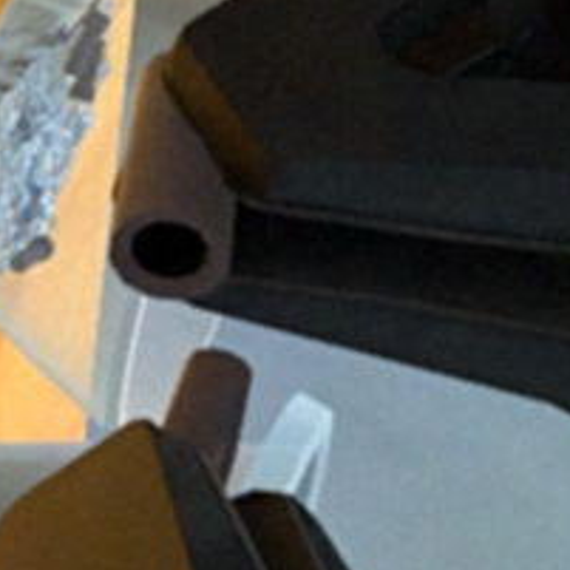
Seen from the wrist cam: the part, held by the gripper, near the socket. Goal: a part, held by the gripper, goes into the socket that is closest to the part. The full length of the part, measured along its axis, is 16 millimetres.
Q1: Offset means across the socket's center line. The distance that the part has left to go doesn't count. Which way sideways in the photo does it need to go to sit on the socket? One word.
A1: left

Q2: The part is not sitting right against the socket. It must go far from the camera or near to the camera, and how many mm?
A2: Near to the camera, by 3 mm.

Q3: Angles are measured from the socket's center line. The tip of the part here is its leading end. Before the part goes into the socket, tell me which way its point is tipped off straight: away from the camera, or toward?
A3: Toward

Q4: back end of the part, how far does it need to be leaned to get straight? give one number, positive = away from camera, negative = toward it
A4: -8.4°

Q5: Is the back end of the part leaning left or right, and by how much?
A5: Left, 8.2°

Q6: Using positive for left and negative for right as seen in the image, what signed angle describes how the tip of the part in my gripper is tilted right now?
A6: -8.2°

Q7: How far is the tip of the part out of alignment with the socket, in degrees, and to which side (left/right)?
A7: 8.2 degrees, right
